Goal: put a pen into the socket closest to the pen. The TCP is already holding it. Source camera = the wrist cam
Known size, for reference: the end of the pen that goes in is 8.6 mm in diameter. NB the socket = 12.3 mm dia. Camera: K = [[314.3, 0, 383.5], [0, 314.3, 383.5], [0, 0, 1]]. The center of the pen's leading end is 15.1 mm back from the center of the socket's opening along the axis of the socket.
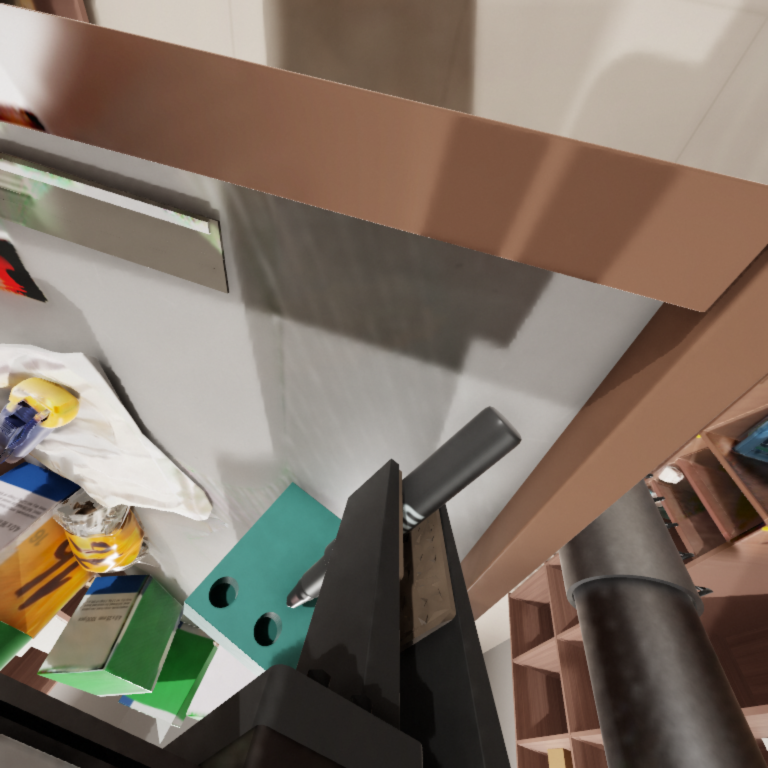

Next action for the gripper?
Tilt the pen's tail end 19 deg left and 16 deg down in the image, pivoting on its leading end. Shift the pen 4 mm left and 7 mm down in the image. Then slide it straight in.
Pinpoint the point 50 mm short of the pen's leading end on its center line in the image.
(361, 542)
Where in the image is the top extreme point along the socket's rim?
(271, 612)
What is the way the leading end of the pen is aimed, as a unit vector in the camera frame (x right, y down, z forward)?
[-0.67, 0.69, 0.28]
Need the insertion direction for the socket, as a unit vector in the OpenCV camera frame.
[-0.41, 0.66, 0.63]
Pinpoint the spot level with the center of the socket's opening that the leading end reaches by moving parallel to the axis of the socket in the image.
(280, 611)
